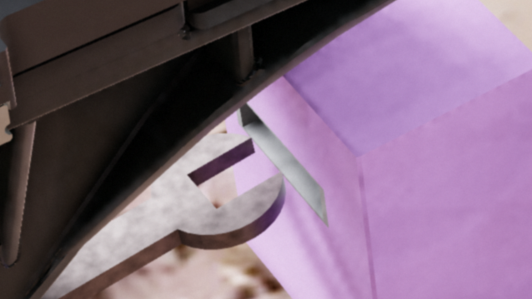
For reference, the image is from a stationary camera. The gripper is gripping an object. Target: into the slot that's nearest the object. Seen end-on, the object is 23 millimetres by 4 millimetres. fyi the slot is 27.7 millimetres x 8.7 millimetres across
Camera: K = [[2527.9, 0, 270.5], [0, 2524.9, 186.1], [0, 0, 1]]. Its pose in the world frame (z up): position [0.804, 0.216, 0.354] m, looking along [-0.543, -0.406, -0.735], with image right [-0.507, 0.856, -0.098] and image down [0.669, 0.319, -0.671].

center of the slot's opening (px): x=279, y=155
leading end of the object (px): x=268, y=161
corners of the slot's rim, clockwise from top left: x=237, y=92, x=318, y=186, x=323, y=220, x=242, y=127
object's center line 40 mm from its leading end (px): x=70, y=276
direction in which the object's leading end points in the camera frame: [0.84, -0.49, 0.25]
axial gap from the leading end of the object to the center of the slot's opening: 2.4 mm
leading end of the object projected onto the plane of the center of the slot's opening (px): x=280, y=155
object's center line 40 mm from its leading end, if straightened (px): x=65, y=263
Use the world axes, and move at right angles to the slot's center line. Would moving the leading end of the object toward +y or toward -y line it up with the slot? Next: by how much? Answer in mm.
-y, 0.1 mm
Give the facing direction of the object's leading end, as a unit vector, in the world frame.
[-0.89, 0.46, 0.06]
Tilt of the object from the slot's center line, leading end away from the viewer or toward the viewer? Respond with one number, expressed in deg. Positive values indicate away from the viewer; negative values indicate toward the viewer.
-2
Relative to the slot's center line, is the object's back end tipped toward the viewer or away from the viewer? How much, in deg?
away, 2 degrees
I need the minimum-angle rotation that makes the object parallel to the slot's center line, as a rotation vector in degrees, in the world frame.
[-2, -3, -1]
